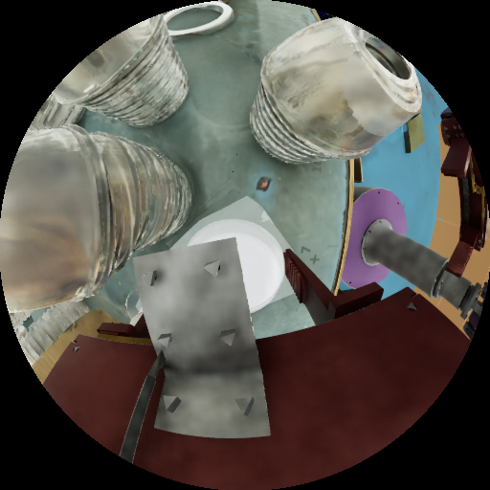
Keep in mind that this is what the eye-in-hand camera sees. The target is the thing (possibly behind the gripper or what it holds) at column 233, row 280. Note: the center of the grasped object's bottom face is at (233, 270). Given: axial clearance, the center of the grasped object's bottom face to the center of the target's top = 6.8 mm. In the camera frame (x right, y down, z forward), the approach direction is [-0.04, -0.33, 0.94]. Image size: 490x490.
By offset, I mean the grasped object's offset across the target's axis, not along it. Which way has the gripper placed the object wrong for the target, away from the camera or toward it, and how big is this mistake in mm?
Toward the camera, 13.4 mm.

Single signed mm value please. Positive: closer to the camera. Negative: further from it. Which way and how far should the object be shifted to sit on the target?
-13.4

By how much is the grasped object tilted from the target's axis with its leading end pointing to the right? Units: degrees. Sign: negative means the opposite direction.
-1

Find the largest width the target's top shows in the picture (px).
95

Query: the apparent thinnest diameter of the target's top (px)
82

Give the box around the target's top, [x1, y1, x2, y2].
[186, 233, 281, 315]

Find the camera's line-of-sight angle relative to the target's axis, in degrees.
31

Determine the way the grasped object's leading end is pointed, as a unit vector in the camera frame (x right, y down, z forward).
[-0.05, -0.35, 0.93]

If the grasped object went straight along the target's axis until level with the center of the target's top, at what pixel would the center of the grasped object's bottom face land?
(234, 267)

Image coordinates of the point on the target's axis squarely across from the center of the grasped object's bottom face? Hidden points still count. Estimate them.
(233, 284)

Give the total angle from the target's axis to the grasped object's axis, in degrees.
2
